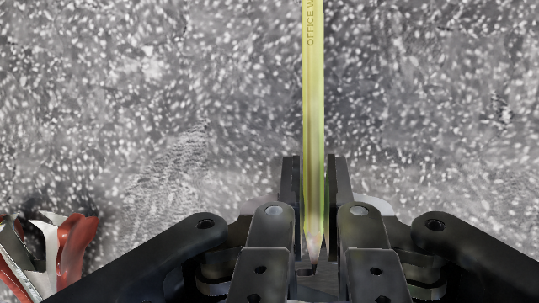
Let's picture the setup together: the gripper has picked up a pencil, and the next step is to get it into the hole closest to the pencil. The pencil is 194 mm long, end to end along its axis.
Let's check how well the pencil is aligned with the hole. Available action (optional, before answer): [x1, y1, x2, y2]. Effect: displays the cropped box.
[260, 200, 360, 300]
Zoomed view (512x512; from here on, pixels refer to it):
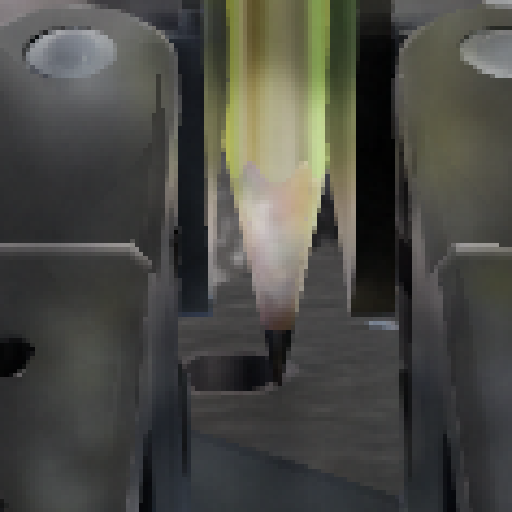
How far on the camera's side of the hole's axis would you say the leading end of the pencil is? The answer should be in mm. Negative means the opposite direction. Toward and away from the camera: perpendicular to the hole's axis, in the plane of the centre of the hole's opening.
3.3
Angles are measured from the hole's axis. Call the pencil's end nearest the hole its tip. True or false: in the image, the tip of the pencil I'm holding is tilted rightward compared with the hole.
False
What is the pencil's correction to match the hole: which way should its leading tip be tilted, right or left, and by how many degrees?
Right, 3 degrees
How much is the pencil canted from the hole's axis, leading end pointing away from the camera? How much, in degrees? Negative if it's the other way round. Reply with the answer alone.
0
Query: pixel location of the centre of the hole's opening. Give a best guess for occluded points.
(229, 372)
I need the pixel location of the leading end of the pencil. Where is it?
(278, 384)
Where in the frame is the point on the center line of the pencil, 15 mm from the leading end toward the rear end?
(277, 185)
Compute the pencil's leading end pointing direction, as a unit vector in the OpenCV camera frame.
[0.01, 1.00, 0.07]
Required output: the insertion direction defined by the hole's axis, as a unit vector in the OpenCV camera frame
[0.07, 1.00, 0.06]
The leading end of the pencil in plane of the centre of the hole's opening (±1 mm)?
yes
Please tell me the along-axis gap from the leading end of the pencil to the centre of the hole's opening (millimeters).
0.1
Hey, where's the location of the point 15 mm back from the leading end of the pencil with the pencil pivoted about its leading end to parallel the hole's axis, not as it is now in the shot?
(265, 185)
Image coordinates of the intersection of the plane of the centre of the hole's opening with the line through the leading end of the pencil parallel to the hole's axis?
(278, 385)
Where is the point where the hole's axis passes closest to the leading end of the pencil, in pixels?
(229, 371)
